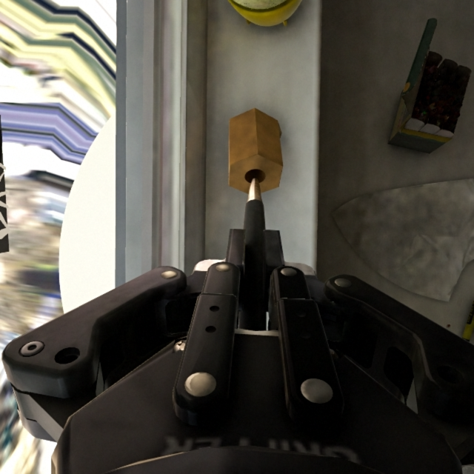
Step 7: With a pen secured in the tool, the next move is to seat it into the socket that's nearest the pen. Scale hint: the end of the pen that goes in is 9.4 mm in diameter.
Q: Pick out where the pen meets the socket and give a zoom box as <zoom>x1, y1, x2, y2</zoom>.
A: <zoom>200, 140, 300, 240</zoom>
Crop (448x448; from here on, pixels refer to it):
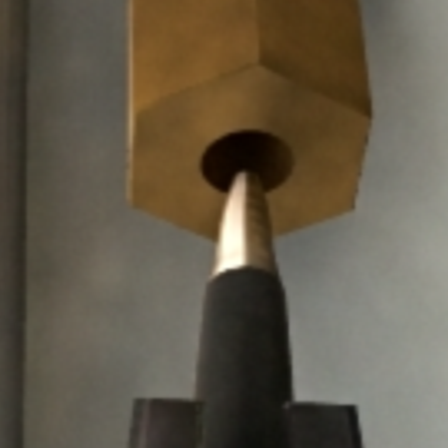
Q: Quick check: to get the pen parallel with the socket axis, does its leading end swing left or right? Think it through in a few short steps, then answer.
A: Leading end at (246, 180)
30 mm back along its center line: (244, 332)
If it were straight, that would be at (256, 362)
The difference has a component of 11.0 px left
At about 8.3 px/mm, that's 11.0 / 8.3 = 1.3 mm
Its rear end leans asin(1.3 / 30) = 2° that way, so its leading end points right
=> Left
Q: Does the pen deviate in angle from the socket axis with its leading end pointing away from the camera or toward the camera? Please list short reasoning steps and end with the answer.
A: If it were straight, the pen would be seen about 47° from end-on
It's seen about 37° from end-on
Its rear end leans 47 - 37 = 10° toward the camera, so its leading end points away from the camera
=> Away
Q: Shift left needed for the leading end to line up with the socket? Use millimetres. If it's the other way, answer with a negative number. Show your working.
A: Leading end at (246, 180), socket at (247, 163)
Gap along the axis ≈ 1.4 mm
Pushed straight in, it lands at (246, 173)
Its miss has a component of 1.9 px left
Scale that way ≈ 7.59 px/mm
Offset = 1.9 / 7.59 = 0.3 mm
=> -0.3
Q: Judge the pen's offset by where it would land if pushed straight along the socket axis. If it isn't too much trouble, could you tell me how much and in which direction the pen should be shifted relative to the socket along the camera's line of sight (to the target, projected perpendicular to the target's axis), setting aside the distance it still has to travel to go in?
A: 1.7 mm toward the camera
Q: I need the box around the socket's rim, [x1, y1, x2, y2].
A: [200, 130, 294, 196]
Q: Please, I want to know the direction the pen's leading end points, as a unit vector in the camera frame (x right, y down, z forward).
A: [0.04, -0.71, 0.70]
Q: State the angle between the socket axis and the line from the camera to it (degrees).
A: 46°
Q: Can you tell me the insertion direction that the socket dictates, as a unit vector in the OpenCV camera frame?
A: [-0.02, -0.82, 0.57]
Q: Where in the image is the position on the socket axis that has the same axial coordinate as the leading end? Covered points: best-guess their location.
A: (247, 171)
